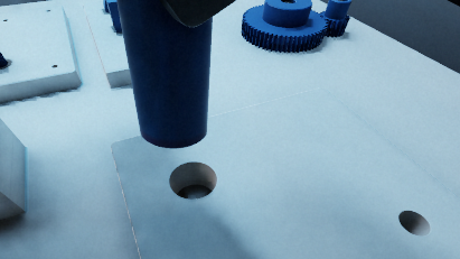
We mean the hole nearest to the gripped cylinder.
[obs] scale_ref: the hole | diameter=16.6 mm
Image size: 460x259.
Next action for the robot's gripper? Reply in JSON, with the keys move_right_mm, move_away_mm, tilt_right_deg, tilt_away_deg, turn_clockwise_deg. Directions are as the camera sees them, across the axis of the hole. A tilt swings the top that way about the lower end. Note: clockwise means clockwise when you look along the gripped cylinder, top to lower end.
{"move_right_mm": 3.7, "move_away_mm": 7.0, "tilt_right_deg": -4, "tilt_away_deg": -9, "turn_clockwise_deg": 0}
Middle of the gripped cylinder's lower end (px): (174, 131)
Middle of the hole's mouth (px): (193, 179)
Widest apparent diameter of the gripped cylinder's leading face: 66 px
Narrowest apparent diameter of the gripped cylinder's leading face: 34 px
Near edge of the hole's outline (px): (195, 198)
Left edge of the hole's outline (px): (169, 182)
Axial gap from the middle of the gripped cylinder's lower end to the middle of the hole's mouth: 27.4 mm
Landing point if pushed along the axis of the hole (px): (184, 196)
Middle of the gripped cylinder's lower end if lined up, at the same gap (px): (186, 111)
